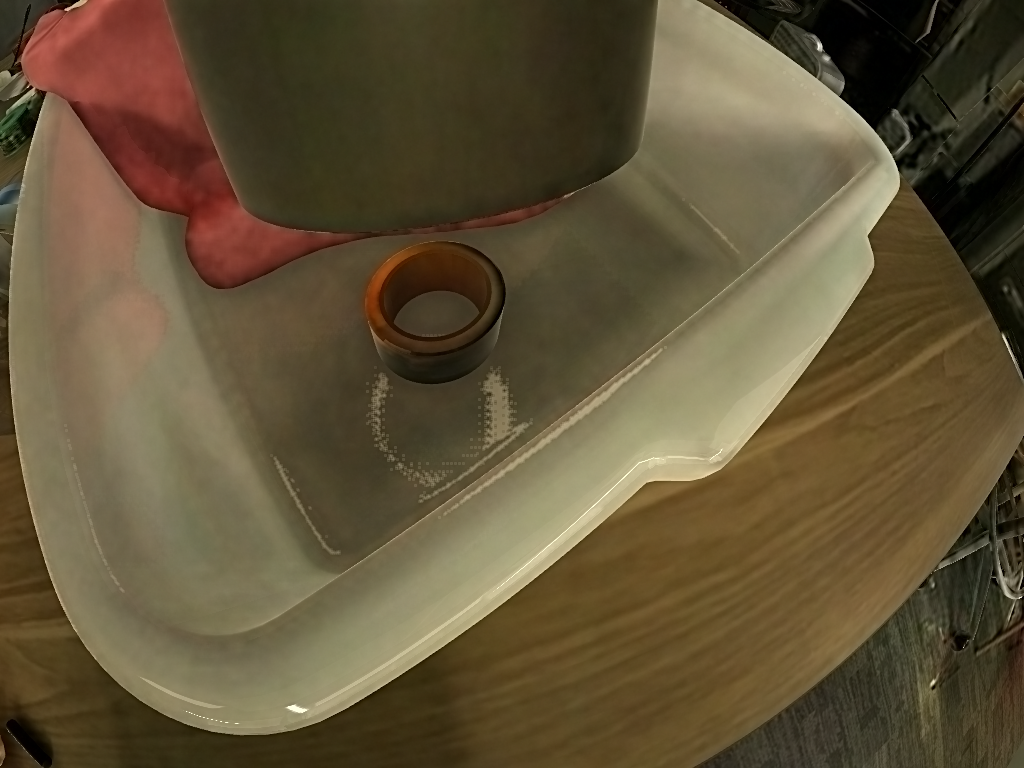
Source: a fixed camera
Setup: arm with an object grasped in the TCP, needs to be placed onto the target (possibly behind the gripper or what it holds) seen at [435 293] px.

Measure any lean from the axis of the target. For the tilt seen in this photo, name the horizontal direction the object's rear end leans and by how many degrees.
Left, 7°

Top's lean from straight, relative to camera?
13° away from the camera.
